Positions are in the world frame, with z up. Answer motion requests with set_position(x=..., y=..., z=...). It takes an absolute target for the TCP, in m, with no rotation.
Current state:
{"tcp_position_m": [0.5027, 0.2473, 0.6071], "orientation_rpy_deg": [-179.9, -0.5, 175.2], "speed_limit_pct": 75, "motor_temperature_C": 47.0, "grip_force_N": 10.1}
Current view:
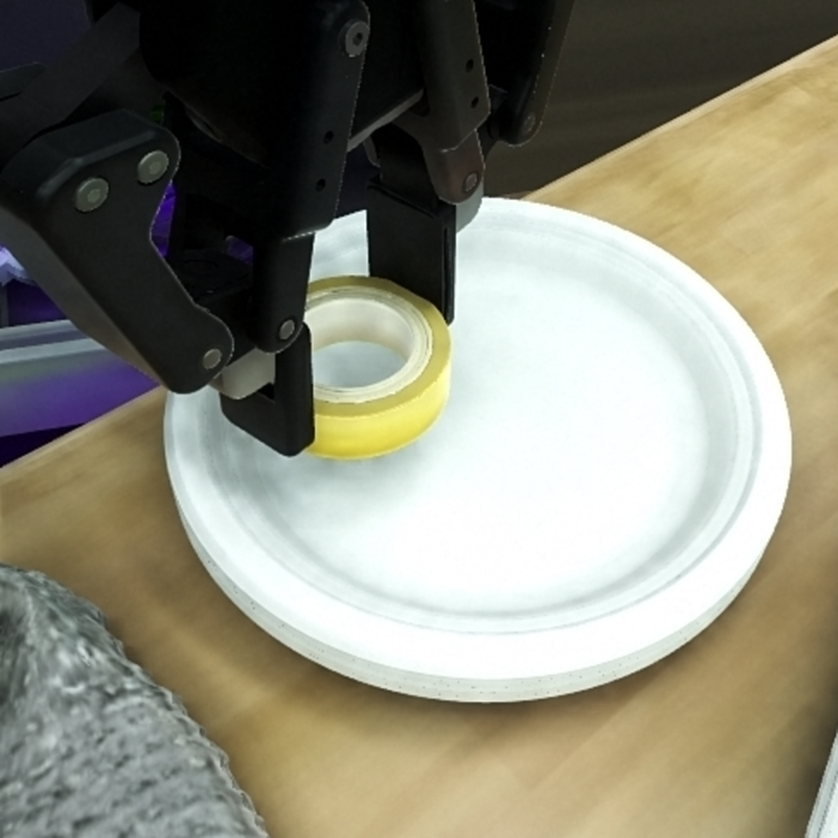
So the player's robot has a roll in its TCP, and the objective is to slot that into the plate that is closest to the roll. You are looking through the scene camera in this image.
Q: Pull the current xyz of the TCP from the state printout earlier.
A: [0.5027, 0.2473, 0.6071]

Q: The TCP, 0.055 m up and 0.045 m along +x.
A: set_position(x=0.5477, y=0.2473, z=0.6621)

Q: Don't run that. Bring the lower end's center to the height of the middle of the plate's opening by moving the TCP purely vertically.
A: set_position(x=0.5027, y=0.2473, z=0.5979)
